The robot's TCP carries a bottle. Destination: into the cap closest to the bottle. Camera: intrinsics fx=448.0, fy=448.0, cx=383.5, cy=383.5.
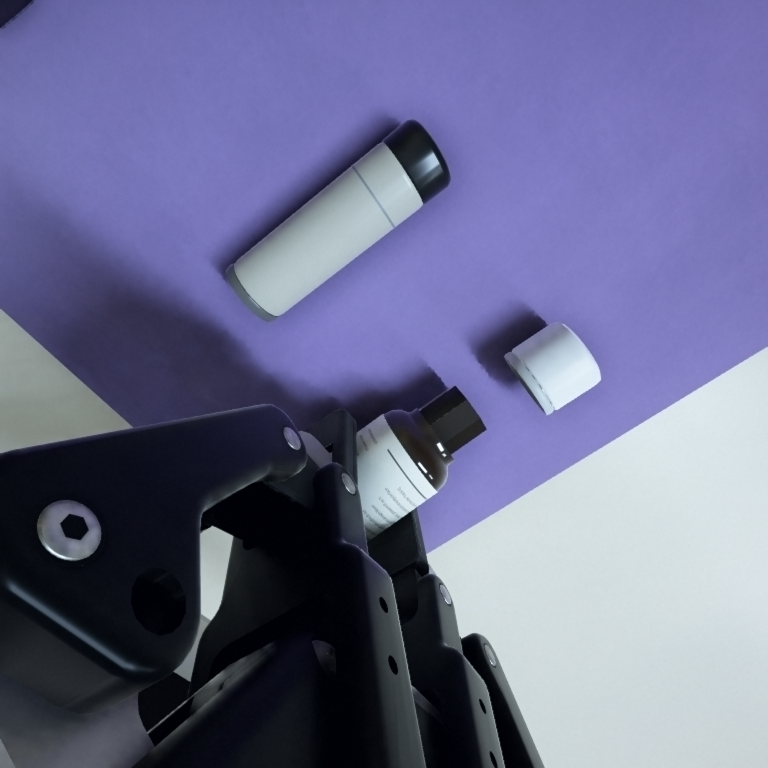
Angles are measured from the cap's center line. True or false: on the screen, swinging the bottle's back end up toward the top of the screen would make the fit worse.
False

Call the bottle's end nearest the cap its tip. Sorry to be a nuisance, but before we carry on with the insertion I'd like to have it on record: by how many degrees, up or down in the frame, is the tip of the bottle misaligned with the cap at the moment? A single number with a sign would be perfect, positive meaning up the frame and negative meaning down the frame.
+2.2°

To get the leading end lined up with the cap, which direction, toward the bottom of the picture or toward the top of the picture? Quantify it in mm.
down, 3.7 mm

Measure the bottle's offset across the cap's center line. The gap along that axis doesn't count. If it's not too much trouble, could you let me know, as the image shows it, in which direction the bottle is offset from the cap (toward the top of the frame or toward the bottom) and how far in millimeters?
Toward the top of the frame, 3.7 mm

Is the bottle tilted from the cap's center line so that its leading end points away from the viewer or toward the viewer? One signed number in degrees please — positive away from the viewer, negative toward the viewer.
9.4

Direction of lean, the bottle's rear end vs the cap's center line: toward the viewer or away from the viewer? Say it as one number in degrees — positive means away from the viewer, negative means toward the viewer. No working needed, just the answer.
-9.4

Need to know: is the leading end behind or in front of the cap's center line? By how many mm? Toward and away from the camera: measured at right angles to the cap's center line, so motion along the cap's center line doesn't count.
Can't tell exactly from this view: probably between 14.0 mm in front and 7.0 mm behind. I'd look again from closer, or from another side.

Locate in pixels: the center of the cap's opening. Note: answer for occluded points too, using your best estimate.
(524, 385)

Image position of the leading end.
(469, 406)

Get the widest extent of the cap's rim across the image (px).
66 px

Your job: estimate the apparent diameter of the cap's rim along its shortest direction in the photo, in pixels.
4 px

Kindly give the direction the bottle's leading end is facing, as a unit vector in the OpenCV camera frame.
[0.81, -0.58, -0.03]

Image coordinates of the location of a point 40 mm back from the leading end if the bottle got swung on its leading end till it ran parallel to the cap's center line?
(362, 477)

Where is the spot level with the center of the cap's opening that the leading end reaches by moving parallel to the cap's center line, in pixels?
(517, 374)
